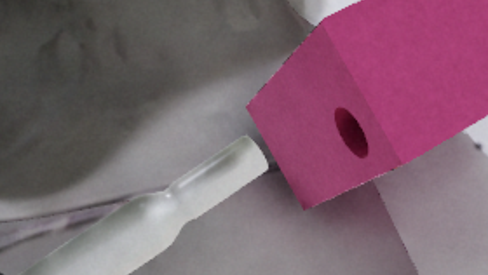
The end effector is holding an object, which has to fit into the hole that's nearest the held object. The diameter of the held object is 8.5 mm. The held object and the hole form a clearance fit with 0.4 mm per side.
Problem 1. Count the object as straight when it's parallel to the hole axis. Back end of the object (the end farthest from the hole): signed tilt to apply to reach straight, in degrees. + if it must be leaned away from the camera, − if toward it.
-9°
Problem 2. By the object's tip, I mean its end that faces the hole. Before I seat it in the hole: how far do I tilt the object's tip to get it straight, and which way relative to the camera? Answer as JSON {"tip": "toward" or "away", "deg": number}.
{"tip": "away", "deg": 9}
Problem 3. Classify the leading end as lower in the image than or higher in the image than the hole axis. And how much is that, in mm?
4.4 mm higher
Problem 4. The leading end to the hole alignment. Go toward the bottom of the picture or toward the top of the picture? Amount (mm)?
4.4 mm down
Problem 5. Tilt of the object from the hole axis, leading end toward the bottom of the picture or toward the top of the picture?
up
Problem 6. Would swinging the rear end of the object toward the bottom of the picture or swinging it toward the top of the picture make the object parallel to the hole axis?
up
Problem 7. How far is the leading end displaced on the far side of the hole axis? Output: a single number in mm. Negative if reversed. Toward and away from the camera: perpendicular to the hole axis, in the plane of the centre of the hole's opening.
-8.2
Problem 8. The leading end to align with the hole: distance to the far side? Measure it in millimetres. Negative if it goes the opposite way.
8.2
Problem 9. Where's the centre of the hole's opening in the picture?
[351, 132]
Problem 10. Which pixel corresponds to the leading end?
[258, 150]
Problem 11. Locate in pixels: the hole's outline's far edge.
[341, 137]
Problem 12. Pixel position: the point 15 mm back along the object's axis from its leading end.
[171, 209]
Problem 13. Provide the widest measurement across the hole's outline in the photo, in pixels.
58
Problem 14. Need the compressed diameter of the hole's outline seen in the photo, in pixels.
22
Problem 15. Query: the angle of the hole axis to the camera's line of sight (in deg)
67
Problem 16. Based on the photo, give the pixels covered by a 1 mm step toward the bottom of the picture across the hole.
6.1
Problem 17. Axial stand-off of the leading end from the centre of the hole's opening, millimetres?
17.8 mm
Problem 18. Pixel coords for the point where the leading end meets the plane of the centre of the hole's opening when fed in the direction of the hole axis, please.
[355, 98]
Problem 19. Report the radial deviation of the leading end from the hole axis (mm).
9.4
